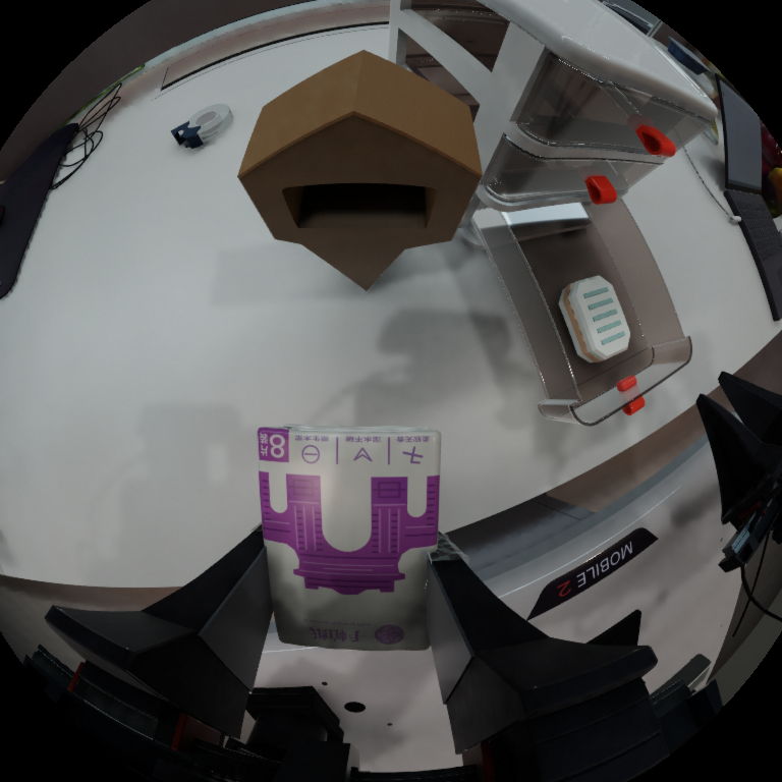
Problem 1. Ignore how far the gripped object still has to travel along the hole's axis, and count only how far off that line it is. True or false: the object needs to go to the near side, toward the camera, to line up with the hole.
False
